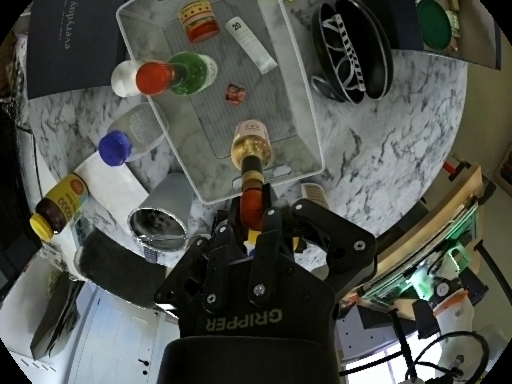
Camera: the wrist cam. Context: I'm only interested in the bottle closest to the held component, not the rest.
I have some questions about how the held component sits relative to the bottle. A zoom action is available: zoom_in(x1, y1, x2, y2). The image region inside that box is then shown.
zoom_in(210, 150, 310, 250)
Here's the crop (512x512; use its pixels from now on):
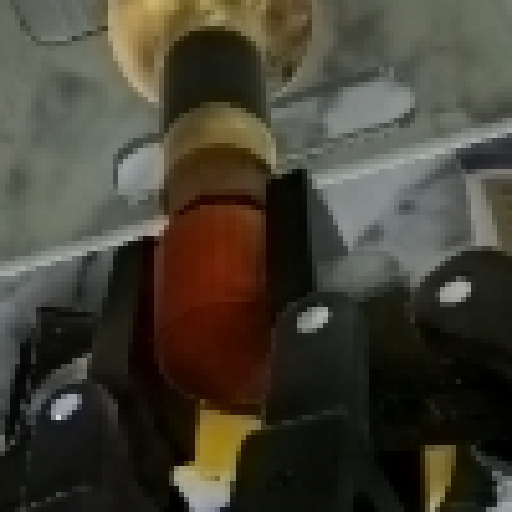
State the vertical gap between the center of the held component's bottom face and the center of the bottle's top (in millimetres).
2.0
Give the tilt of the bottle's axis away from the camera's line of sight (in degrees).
36
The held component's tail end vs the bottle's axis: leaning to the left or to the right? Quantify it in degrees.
3° left
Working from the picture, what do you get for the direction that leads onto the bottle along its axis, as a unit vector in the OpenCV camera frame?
[-0.04, -0.56, 0.82]
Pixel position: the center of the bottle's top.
(223, 237)
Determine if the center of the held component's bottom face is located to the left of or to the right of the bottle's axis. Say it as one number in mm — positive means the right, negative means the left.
+0.2
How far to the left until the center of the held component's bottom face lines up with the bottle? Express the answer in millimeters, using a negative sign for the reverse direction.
+0.2
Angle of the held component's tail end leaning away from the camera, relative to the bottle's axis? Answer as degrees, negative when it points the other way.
+2
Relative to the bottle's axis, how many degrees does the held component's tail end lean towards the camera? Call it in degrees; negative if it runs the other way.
-2
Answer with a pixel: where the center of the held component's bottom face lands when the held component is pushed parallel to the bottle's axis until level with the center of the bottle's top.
(225, 252)
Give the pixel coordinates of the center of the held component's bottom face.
(226, 259)
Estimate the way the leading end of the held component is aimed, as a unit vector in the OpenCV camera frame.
[0.01, -0.59, 0.81]
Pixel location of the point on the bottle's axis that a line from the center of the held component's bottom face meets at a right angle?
(224, 245)
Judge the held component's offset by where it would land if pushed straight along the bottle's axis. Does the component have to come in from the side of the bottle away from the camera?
Yes
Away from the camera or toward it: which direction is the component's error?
Away from the camera.
